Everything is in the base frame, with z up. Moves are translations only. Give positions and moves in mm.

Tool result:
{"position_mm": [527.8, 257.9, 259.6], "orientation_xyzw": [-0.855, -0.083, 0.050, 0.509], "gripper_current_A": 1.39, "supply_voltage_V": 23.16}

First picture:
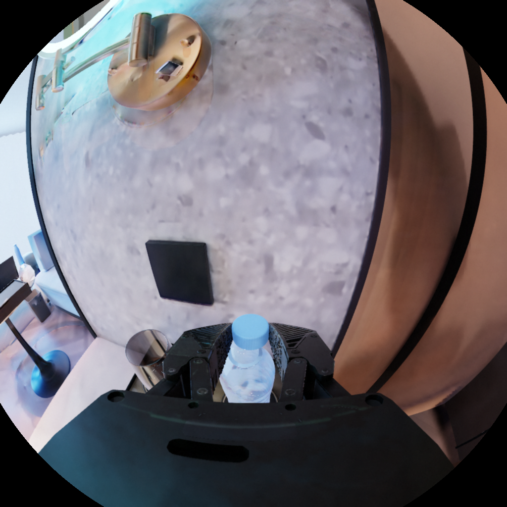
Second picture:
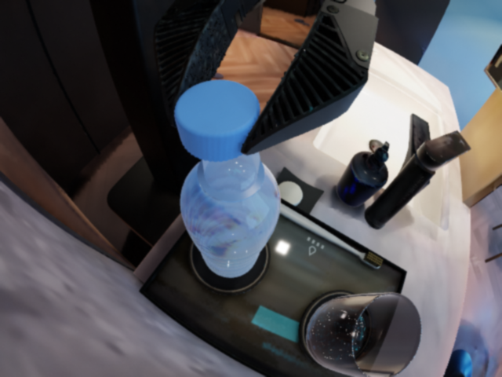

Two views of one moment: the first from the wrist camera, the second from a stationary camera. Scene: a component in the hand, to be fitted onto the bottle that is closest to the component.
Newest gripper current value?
1.39 A
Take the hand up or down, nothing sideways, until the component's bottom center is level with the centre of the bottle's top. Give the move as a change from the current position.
[0.0, 0.0, -14.5]
